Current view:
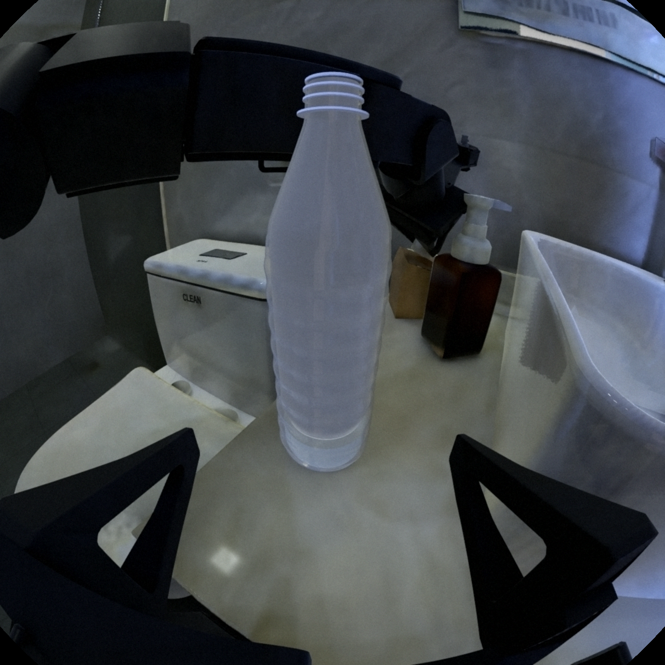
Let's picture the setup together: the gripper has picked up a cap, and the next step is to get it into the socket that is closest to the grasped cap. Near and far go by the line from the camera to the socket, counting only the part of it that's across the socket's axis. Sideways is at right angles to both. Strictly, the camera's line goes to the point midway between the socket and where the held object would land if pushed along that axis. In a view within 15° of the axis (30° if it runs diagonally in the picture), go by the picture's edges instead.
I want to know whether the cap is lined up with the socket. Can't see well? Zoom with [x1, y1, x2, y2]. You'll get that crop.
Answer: [370, 210, 470, 310]
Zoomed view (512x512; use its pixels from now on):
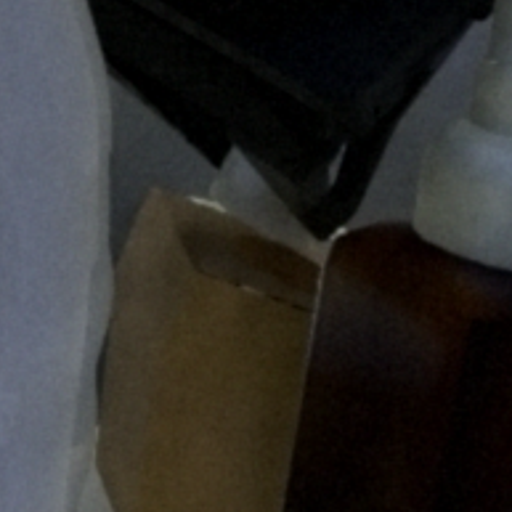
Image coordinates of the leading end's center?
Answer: (259, 219)
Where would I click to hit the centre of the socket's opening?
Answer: (291, 267)
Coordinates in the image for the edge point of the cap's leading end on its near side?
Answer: (254, 228)
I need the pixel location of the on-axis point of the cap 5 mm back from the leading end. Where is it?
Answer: (268, 203)
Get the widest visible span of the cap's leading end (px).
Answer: 117 px
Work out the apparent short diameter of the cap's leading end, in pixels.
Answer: 20 px
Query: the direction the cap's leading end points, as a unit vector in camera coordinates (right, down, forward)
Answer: [-0.37, 0.77, 0.52]
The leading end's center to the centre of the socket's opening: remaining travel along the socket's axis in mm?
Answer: 6 mm
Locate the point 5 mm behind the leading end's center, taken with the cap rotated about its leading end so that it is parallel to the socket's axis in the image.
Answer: (267, 203)
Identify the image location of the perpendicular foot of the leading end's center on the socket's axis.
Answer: (302, 246)
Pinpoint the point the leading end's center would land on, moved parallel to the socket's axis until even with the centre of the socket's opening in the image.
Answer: (250, 240)
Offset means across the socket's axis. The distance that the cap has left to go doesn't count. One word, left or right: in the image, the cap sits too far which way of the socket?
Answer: left
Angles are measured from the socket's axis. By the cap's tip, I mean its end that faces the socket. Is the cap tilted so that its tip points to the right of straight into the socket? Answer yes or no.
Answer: no
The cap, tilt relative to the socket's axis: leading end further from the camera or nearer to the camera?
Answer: nearer
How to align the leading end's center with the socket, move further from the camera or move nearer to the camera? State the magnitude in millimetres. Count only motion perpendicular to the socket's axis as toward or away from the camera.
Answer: Can't tell exactly from this view: probably between 9 mm nearer and 2 mm further. I'd look again from closer, or from another side.
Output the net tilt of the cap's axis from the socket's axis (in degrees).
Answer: 5 deg
